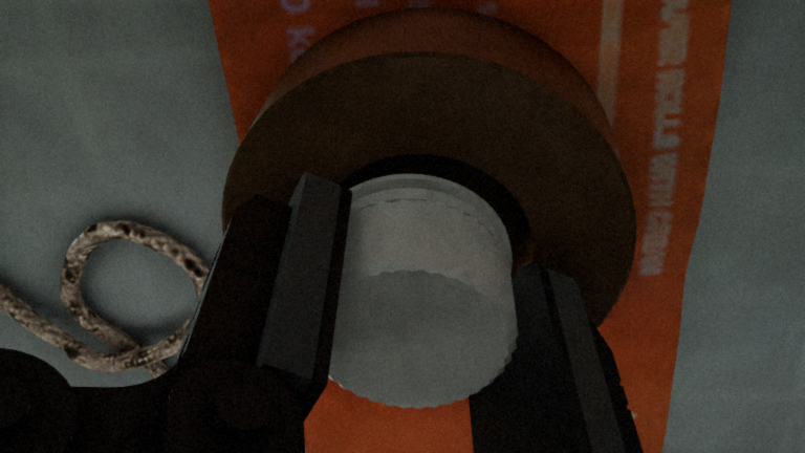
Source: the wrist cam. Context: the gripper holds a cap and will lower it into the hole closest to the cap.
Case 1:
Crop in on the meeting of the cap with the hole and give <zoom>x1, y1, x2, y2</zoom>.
<zoom>200, 20, 600, 420</zoom>
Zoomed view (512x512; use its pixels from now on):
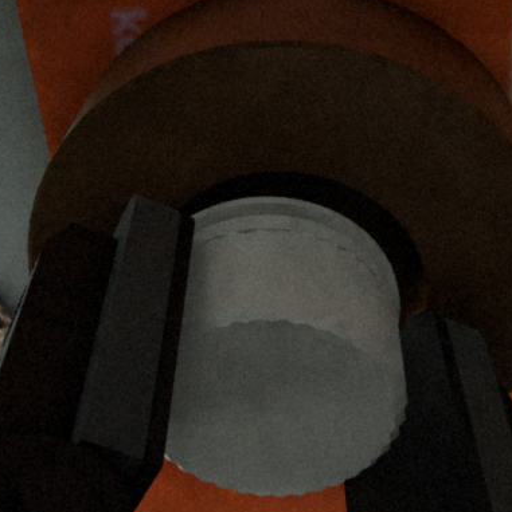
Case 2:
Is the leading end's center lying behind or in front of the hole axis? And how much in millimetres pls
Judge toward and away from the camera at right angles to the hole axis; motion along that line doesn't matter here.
0.5 mm behind
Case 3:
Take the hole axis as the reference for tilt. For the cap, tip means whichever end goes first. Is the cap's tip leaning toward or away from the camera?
It's leaning toward the camera.
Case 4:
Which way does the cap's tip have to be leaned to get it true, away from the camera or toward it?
Away
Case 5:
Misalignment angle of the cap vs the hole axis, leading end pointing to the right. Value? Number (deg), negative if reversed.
-5
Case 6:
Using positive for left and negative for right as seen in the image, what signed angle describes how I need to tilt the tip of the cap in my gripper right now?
-5°
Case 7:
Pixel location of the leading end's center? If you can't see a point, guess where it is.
[269, 307]
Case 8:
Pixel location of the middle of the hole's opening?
[286, 295]
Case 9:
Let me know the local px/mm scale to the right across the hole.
8.2
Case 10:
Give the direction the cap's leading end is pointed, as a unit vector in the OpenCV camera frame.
[0.00, -0.59, 0.81]
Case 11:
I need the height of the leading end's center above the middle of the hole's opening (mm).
2.2
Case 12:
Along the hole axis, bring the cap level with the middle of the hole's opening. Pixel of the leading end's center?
[270, 297]
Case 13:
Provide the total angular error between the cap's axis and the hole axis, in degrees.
5
